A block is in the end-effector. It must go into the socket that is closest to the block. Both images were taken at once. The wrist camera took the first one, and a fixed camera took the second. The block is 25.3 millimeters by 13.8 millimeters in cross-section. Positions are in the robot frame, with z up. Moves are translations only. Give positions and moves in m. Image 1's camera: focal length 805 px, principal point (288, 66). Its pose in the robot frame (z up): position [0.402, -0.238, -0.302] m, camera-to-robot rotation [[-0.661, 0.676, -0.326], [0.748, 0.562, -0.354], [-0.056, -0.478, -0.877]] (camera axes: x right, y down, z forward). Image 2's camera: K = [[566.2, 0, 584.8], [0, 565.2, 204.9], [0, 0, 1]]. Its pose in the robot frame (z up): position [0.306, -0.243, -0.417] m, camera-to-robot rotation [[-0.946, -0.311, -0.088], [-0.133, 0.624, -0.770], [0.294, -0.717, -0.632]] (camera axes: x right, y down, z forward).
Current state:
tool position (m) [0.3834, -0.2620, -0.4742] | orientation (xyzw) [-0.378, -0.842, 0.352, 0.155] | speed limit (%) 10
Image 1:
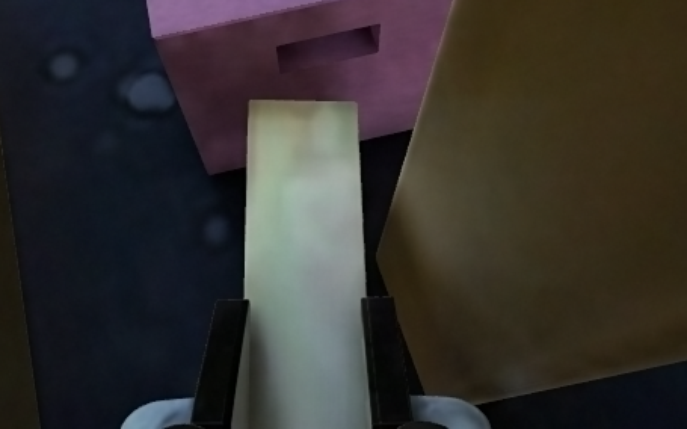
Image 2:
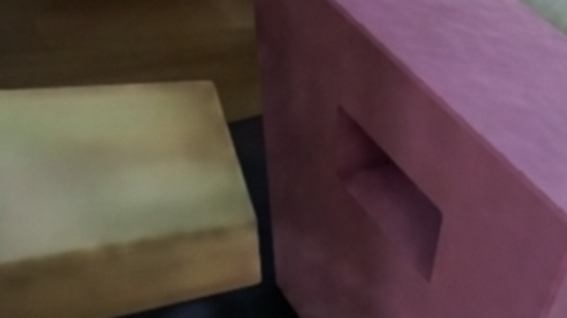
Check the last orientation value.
[-0.378, -0.842, 0.352, 0.155]
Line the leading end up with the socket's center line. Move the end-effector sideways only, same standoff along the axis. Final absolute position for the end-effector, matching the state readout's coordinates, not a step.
[0.3749, -0.2558, -0.4740]
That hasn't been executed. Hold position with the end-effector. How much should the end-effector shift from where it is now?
[0.0000, 0.0000, 0.0000]
